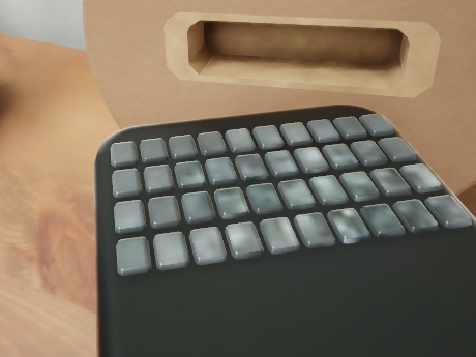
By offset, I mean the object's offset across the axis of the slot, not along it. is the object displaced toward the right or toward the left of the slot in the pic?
toward the left
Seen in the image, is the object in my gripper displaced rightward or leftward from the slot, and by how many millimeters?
Leftward, 5.0 mm
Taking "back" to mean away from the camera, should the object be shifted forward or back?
forward
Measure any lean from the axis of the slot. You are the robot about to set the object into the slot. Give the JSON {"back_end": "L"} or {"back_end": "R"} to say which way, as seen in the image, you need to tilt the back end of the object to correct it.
{"back_end": "L"}
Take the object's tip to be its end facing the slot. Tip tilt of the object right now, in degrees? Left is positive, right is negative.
+27°
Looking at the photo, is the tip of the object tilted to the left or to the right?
To the left.
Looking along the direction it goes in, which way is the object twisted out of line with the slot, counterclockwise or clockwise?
It's twisted 2° clockwise out of line.
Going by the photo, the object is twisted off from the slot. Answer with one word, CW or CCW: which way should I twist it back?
CCW
